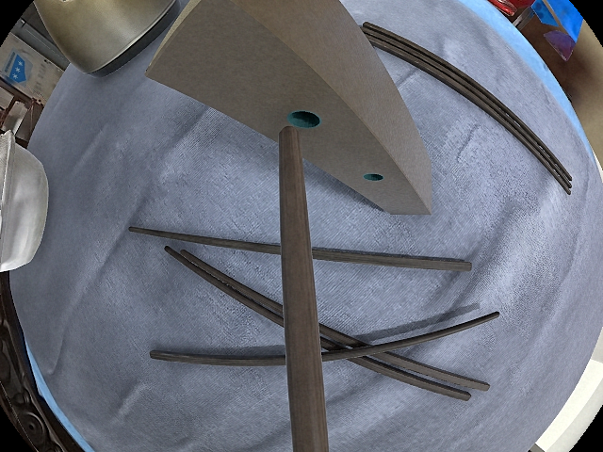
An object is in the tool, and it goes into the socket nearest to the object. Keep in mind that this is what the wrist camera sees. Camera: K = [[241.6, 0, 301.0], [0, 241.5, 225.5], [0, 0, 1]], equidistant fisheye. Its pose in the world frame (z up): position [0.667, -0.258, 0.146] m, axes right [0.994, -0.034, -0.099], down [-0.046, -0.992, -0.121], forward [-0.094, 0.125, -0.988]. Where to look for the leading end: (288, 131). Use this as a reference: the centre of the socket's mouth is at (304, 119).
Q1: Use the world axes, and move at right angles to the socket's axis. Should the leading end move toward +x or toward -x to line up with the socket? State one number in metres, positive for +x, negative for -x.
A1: 0.0028
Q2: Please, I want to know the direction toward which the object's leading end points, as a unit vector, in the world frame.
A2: [-0.07, 0.95, -0.32]
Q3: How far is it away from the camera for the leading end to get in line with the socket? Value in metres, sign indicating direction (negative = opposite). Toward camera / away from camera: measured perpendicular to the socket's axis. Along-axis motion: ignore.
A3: 0.0003
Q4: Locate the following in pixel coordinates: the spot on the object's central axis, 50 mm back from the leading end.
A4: (307, 401)
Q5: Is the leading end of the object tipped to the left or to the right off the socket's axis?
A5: left
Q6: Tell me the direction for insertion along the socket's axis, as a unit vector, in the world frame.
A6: [0.15, 0.99, 0.00]
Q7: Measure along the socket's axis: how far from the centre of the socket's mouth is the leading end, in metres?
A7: 0.0037 m
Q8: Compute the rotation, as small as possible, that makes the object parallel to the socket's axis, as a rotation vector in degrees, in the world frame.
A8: [18, -3, -12]
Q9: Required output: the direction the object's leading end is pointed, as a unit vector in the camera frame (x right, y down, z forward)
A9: [-0.07, -0.90, 0.44]
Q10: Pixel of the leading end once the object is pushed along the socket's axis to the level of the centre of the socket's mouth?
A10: (291, 117)
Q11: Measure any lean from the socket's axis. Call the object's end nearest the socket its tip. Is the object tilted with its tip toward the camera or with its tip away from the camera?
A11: It's tilted 20.8° with its tip away from the camera.
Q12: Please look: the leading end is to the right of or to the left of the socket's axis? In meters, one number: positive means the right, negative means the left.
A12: -0.0030
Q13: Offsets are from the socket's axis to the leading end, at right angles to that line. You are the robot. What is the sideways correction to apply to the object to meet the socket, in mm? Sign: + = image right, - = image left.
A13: +3.0 mm
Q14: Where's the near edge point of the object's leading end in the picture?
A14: (289, 123)
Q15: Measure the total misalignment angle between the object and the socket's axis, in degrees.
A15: 22.4°
